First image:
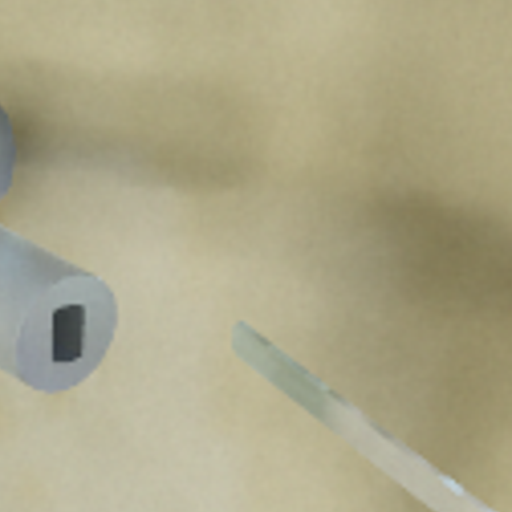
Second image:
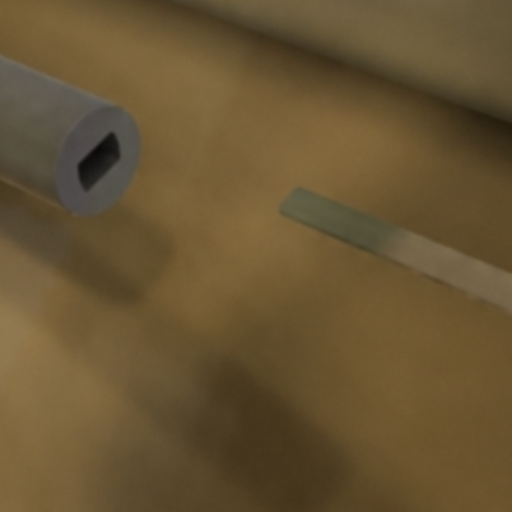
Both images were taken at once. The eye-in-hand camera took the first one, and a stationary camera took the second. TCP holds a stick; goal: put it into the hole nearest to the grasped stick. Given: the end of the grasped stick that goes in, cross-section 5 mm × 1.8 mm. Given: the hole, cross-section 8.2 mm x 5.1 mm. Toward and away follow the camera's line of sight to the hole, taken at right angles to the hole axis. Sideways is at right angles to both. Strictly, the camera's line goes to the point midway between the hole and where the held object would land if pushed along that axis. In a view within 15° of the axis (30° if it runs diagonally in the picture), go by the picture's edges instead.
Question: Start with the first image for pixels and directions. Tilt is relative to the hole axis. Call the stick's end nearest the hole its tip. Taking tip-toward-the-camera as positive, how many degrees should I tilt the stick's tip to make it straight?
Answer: 2 degrees
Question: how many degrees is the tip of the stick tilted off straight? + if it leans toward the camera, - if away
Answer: -2°
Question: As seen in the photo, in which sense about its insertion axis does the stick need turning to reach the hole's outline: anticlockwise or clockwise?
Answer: clockwise
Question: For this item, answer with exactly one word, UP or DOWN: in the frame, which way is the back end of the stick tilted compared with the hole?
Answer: DOWN
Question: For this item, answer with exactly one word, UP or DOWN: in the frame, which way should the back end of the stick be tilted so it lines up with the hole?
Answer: UP
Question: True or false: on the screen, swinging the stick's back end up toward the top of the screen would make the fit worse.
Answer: False
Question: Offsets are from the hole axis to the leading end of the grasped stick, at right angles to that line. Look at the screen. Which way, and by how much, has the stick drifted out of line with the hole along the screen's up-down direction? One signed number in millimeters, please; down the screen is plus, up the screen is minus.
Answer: -10 mm
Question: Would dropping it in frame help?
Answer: Yes
